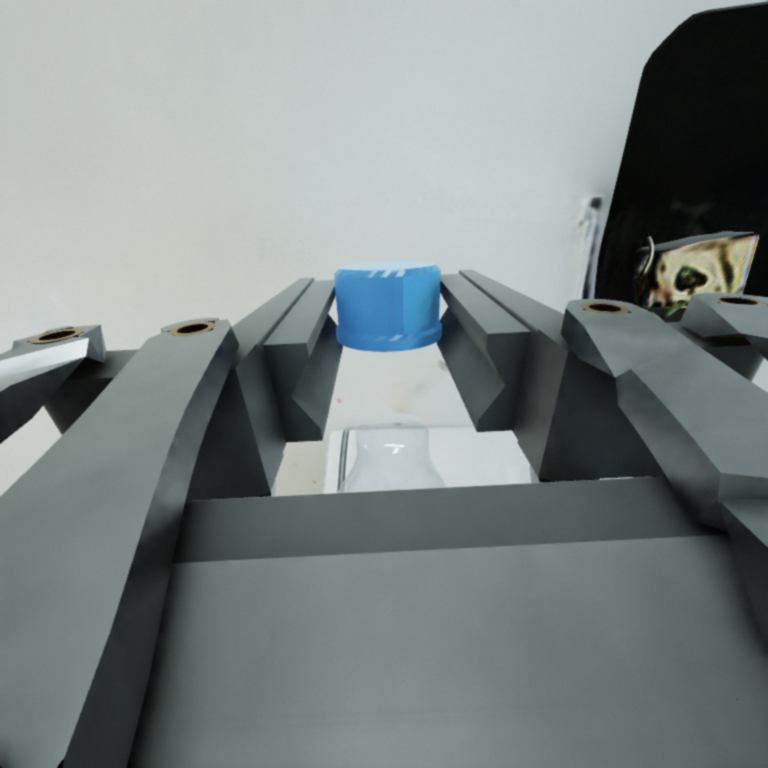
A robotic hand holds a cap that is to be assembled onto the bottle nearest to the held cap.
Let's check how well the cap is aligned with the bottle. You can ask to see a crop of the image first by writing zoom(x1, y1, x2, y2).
zoom(230, 210, 510, 490)
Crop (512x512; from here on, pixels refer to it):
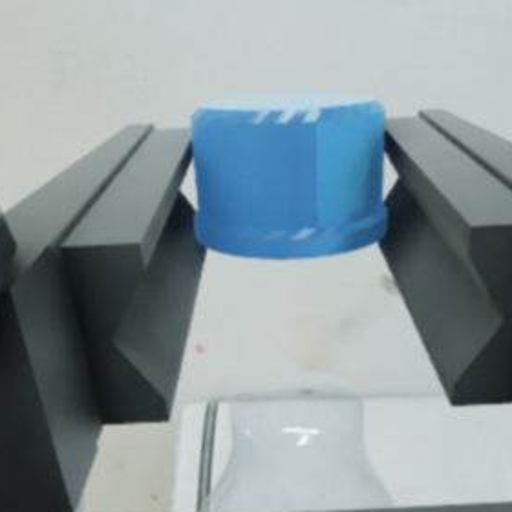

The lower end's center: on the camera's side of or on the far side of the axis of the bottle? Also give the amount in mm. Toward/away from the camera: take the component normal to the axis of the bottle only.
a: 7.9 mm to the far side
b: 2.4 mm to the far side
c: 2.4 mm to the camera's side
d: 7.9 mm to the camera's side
b

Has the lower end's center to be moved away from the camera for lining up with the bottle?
no
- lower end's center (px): [290, 228]
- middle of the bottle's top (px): [296, 403]
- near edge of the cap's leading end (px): [291, 260]
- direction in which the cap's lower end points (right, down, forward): [0.04, 0.91, 0.41]
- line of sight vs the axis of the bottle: 57 deg
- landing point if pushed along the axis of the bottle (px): [296, 396]
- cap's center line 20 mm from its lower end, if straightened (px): [287, 106]
